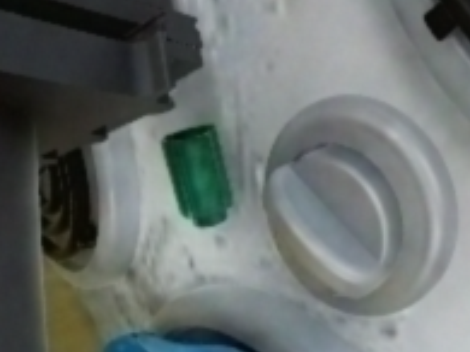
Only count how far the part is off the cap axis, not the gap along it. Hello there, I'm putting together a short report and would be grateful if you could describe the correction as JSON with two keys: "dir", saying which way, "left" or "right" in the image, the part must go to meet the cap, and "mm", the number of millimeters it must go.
{"dir": "right", "mm": 3}
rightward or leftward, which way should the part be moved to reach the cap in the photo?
rightward
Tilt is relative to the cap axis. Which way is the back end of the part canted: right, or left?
It's canted left.
